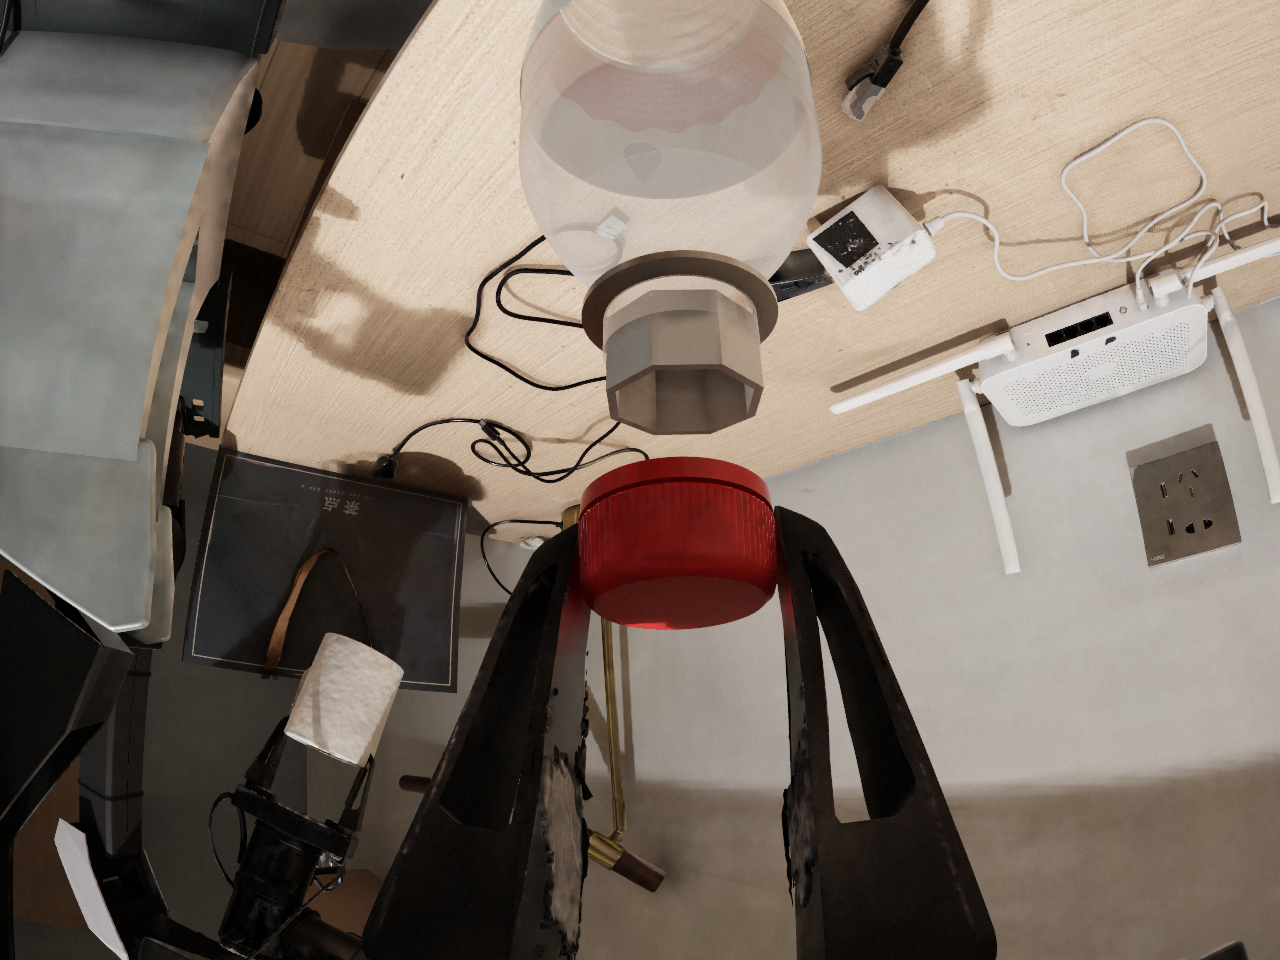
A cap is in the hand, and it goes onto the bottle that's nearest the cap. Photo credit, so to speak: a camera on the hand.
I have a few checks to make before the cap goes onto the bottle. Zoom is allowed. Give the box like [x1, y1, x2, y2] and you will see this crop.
[550, 240, 970, 660]
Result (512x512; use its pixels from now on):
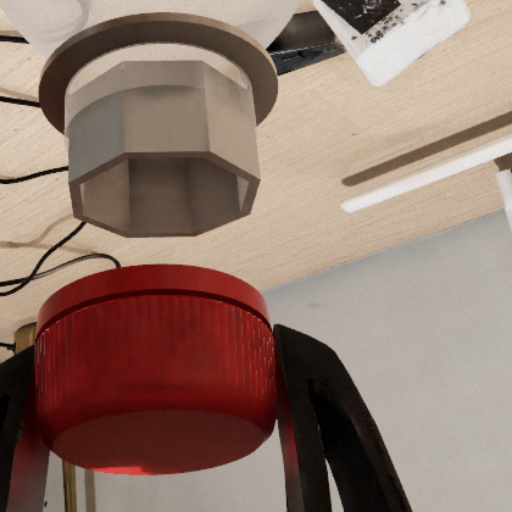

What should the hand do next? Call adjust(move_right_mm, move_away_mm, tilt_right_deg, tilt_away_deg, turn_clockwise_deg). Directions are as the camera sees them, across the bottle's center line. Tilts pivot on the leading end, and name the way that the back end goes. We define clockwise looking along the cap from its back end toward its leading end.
adjust(2.1, -8.5, -1, 9, 0)

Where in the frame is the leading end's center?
(152, 324)

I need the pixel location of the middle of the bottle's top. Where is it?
(163, 199)

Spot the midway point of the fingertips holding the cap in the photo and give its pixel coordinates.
(157, 369)

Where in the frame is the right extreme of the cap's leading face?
(268, 317)

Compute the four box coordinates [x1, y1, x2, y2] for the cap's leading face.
[36, 263, 268, 370]

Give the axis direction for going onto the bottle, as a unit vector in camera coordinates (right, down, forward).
[-0.01, -0.94, 0.34]

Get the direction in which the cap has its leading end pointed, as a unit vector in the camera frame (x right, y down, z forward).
[-0.02, -0.87, 0.49]

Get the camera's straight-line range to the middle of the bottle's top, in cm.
9.9 cm

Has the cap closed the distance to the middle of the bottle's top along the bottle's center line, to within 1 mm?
No

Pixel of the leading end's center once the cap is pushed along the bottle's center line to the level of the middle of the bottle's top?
(149, 227)

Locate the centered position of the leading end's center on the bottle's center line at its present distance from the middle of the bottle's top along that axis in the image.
(168, 302)

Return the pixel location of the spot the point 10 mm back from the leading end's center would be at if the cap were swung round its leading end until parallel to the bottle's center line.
(155, 397)
